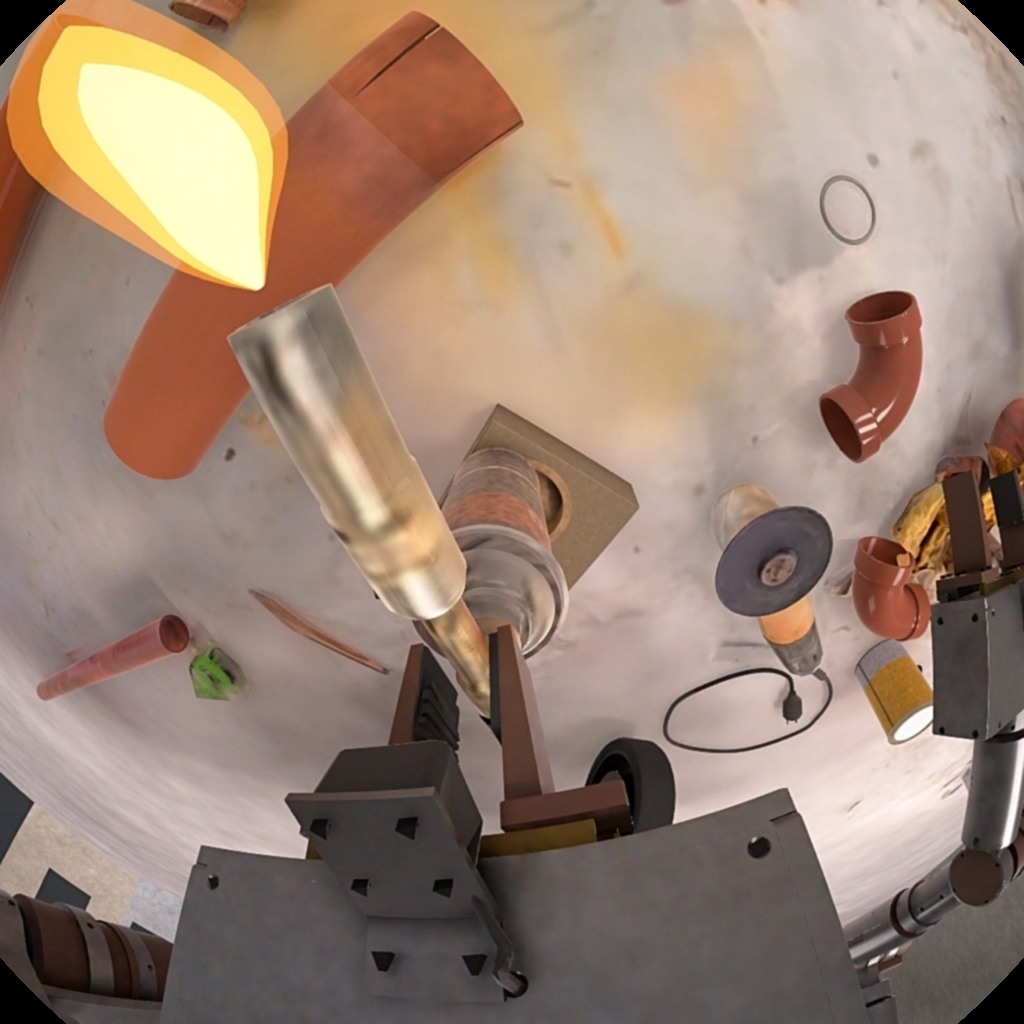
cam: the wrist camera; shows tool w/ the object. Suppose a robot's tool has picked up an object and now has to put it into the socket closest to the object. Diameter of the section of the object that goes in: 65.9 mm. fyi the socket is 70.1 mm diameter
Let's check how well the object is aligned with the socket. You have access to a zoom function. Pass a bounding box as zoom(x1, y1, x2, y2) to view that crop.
zoom(270, 360, 710, 800)
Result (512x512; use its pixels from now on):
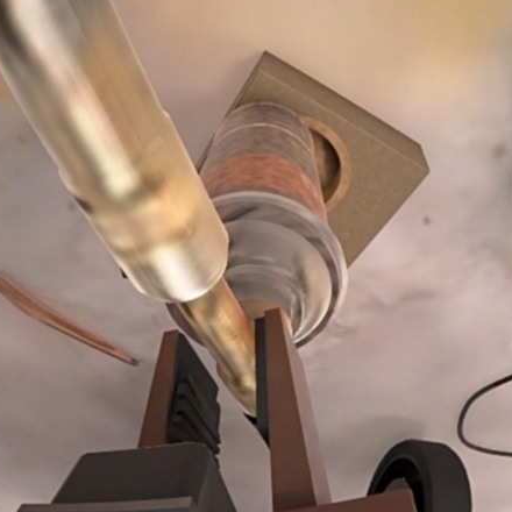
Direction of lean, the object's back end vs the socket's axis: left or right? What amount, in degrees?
2° right
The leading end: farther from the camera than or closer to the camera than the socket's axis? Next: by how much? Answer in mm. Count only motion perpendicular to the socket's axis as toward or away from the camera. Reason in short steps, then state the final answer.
Leading end at (262, 151), socket at (288, 171)
Gap along the axis ≈ 5.8 mm
Pushed straight in, it lands at (263, 147)
Its miss has a component of 20.1 px closer to the camera
Scale that way ≈ 1.33 px/mm
Offset = 20.1 / 1.33 = 15.1 mm
=> 15.1 mm closer
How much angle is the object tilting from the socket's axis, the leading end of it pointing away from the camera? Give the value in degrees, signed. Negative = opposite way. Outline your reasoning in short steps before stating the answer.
Leading end at (262, 151)
50 mm back along its center line: (260, 177)
If it were straight, that would be at (254, 191)
The difference has a component of 13.6 px closer to the camera
At about 1.53 px/mm, that's 13.6 / 1.53 = 8.9 mm
Its back end leans asin(8.9 / 50) = 10° that way, so its leading end points farther from the camera
=> 10
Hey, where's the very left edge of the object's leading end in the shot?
(212, 144)
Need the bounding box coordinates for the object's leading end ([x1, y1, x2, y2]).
[212, 101, 313, 198]
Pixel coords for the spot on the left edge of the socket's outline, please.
(237, 163)
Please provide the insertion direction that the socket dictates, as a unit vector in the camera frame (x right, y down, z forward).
[0.06, -0.49, 0.87]
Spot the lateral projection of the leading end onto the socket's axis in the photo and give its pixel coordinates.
(288, 175)
